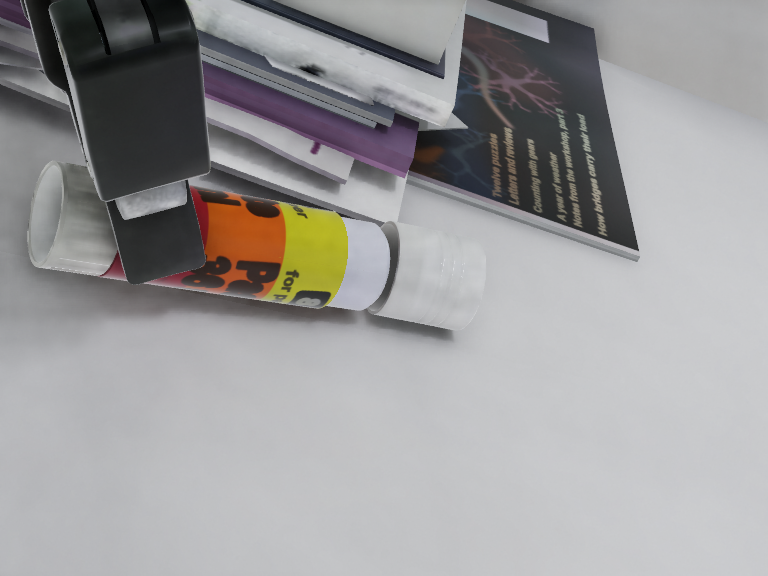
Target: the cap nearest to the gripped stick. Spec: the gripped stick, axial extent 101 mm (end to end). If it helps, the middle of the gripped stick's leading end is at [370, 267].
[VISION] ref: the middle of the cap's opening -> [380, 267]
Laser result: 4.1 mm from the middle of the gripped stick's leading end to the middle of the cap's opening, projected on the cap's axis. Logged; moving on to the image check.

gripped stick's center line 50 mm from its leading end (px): [219, 242]
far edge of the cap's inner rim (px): [366, 264]
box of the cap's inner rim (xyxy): [364, 224, 398, 310]
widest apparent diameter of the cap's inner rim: 88 px
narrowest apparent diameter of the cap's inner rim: 30 px
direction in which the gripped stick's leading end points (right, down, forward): [0.85, 0.13, 0.50]
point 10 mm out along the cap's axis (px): [350, 261]
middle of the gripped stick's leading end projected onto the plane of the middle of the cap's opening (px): [382, 269]
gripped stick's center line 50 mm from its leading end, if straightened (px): [210, 235]
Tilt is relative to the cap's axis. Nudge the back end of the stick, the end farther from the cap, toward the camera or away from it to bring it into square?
Away from it
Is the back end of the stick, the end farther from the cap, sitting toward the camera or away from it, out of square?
Toward the camera
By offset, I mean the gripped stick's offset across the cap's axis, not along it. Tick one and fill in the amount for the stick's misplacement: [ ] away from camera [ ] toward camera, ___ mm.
Toward camera, 1.9 mm
